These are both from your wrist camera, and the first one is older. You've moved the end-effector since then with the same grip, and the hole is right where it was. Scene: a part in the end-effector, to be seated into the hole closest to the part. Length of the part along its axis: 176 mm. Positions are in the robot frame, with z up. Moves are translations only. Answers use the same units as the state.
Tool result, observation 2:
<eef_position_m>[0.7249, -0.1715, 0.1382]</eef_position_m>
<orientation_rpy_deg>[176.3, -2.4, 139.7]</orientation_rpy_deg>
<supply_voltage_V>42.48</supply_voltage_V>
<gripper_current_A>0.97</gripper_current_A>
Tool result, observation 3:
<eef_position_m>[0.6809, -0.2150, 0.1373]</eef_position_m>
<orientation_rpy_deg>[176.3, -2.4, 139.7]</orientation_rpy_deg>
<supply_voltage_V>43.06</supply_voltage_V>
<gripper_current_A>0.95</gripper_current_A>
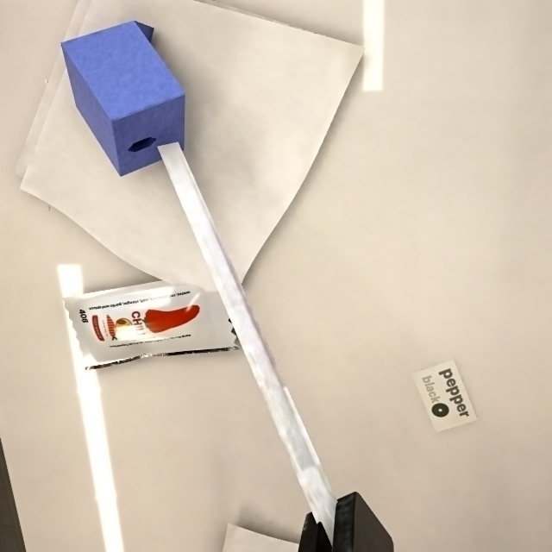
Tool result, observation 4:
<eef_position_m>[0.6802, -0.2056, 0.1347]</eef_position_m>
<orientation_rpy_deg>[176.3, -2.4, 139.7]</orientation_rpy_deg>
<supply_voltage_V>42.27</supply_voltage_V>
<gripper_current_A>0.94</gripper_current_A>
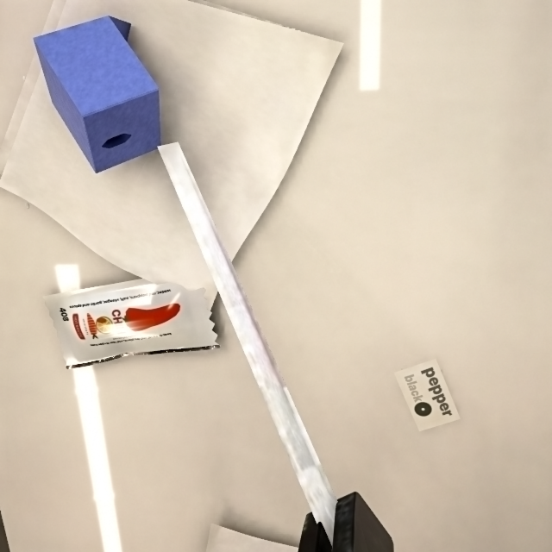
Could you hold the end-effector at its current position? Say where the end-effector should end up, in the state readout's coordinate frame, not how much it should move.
[0.6802, -0.2056, 0.1347]

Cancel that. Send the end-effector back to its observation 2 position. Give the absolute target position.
[0.7249, -0.1715, 0.1382]
